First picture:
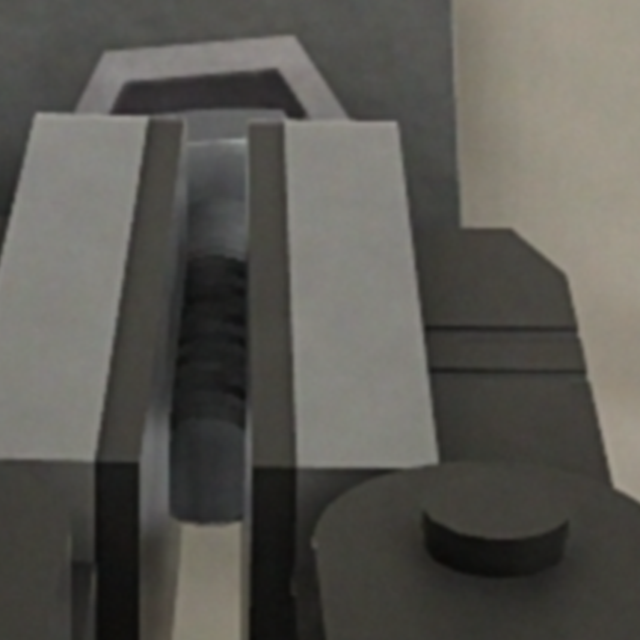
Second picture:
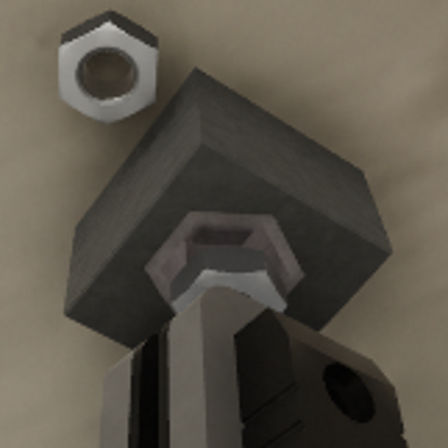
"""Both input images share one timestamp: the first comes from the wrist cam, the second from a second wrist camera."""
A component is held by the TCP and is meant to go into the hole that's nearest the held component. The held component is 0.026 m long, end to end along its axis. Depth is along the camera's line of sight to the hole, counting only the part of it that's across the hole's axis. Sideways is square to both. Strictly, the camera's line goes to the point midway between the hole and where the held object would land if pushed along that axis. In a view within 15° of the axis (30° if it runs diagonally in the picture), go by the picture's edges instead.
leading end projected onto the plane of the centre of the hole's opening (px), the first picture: [214, 204]
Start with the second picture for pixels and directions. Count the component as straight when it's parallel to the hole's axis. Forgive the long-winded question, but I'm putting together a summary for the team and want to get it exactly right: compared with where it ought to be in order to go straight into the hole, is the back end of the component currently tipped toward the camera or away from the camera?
Away
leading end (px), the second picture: [227, 281]
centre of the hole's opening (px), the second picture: [225, 272]
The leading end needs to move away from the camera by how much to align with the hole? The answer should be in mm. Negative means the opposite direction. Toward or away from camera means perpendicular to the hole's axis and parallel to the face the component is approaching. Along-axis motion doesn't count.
+0.2
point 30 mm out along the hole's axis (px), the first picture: [302, 411]
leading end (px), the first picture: [220, 217]
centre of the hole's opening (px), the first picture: [208, 204]
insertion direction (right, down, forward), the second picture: [-0.01, -0.36, 0.93]
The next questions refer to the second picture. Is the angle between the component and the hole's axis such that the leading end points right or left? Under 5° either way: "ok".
ok
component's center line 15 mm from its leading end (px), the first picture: [214, 351]
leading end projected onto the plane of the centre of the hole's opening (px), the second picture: [226, 270]
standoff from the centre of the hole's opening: 2.3 mm
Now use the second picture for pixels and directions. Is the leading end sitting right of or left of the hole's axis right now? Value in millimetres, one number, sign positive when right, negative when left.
+0.2
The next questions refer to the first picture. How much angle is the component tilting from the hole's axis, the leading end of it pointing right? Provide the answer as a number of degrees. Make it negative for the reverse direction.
+11
